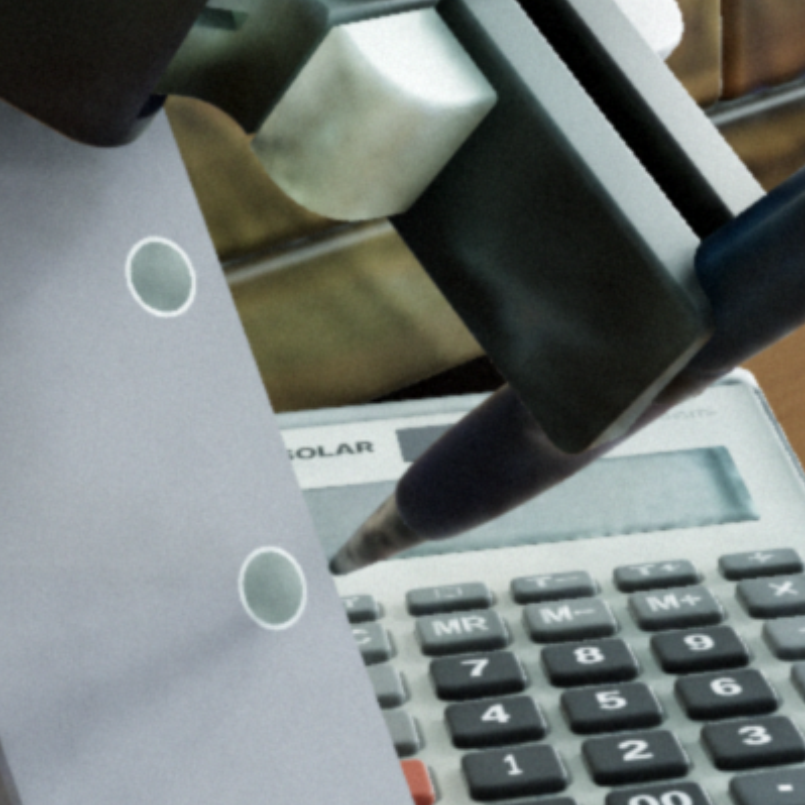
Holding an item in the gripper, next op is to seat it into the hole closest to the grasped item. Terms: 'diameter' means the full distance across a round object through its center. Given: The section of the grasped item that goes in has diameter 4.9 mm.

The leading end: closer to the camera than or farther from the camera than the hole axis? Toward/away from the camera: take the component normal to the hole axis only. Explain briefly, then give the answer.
Leading end at [333, 569], hole at [273, 587]
Gap along the axis ≈ 2.5 mm
Pushed straight in, it lands at [318, 573]
Its miss has a component of 47.6 px farther from the camera
Scale that way ≈ 7.5 px/mm
Offset = 47.6 / 7.5 = 6.3 mm
Answer: Farther
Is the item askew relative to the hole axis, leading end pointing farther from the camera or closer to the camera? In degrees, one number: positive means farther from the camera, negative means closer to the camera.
1
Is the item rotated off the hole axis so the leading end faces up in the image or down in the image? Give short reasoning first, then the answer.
Leading end at [333, 569]
50 mm back along its center line: [631, 361]
If it were straight, that would be at [680, 474]
The difference has a component of 122.3 px up in the image
At about 11.34 px/mm, that's 122.3 / 11.34 = 10.8 mm
Its tail end leans asin(10.8 / 50) = 12° that way, so its leading end points down in the image
Answer: Down
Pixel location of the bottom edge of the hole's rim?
[282, 624]
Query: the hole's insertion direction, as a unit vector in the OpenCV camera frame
[-0.63, 0.26, 0.73]
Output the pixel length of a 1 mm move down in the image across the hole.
9.7
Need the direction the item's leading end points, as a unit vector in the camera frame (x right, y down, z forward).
[-0.55, 0.46, 0.70]
